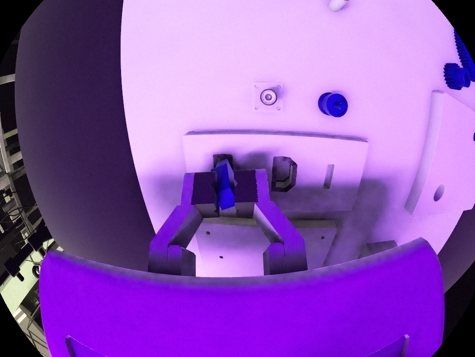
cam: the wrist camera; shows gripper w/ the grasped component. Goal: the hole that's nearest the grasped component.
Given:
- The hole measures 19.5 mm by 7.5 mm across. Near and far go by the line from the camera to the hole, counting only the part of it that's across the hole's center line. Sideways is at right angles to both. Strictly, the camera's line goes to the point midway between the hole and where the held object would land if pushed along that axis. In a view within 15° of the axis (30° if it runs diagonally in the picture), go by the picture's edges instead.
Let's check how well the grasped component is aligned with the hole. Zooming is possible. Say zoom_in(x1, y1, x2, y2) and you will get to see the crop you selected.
zoom_in(190, 120, 290, 220)
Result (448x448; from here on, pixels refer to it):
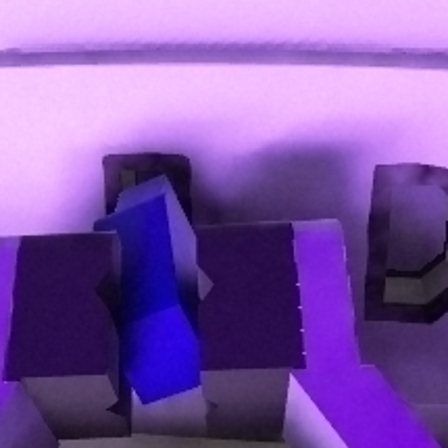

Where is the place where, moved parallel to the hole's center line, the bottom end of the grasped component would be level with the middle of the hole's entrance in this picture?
[178, 230]

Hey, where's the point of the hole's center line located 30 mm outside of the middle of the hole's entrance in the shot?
[93, 354]

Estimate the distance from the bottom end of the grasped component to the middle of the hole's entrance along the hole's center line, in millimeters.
4.2

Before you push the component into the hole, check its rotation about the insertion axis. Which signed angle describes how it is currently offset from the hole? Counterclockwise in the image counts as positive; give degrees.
+22°

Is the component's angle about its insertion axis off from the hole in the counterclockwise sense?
Yes.

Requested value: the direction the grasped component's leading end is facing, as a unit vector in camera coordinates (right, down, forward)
[0.00, -0.45, 0.89]

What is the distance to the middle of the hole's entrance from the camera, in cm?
11.2 cm

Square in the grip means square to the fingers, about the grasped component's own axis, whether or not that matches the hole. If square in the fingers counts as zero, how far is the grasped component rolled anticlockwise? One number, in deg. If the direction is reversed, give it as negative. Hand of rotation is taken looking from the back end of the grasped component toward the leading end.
21

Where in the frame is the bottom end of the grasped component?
[172, 243]

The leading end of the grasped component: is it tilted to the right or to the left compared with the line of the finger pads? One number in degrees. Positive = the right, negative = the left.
1

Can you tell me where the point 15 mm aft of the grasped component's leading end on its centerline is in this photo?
[166, 300]

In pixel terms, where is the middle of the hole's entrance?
[150, 236]

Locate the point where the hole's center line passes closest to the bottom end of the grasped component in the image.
[143, 249]

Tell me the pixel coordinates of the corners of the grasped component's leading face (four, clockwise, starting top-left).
[119, 192], [165, 173], [223, 292], [180, 308]

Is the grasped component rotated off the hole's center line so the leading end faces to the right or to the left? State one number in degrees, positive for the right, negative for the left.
-7

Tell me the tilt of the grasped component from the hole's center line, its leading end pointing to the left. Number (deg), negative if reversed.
7

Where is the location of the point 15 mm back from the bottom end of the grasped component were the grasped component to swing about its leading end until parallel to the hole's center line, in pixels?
[150, 298]

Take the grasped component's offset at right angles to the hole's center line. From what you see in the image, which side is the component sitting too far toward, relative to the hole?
The right

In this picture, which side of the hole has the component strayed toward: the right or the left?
It has strayed toward the right.

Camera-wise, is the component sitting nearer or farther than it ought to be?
nearer

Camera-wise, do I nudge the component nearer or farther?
farther
